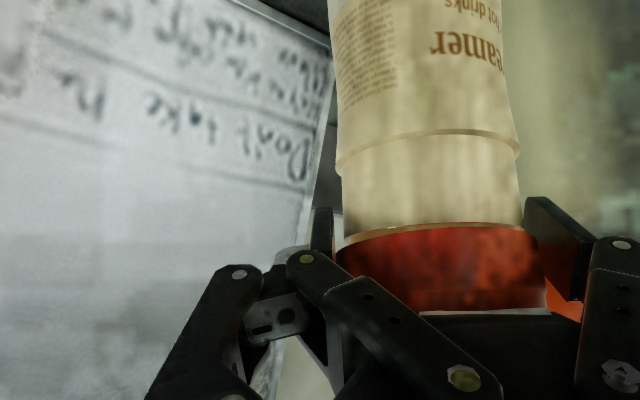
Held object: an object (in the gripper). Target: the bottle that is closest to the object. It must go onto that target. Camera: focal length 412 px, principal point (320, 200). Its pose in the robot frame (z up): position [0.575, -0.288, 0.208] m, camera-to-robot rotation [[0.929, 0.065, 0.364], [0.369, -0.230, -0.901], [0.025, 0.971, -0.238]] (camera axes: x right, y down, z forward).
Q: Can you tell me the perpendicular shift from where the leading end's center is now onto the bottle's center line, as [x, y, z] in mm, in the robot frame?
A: [2.3, -3.1, 0.0]
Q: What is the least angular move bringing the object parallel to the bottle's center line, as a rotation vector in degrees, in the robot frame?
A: [5, 2, 0]
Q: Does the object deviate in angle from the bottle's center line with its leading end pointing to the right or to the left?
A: left
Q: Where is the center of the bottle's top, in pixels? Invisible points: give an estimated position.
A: (428, 238)
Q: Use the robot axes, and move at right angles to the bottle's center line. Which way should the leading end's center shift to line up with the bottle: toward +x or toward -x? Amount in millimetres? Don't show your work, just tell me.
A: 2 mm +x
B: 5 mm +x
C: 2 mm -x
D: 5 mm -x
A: A
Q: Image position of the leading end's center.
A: (429, 252)
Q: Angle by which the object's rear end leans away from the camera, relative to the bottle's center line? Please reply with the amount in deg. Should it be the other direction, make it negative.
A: -5
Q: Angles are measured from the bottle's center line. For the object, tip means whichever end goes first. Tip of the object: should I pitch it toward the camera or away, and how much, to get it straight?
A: Toward, 5°
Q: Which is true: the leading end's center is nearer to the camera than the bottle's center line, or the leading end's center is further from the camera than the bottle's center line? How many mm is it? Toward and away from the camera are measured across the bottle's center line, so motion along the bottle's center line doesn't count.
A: Unclear from this view: somewhere between 7 mm nearer and 6 mm further. A closer look or another angle would help.
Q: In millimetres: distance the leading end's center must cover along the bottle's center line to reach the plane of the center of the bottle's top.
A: 6 mm
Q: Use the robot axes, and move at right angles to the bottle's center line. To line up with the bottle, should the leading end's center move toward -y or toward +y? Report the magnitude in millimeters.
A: -y, 3 mm
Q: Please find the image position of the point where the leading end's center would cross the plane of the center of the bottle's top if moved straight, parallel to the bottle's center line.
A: (428, 237)
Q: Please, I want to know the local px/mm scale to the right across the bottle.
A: 2.6
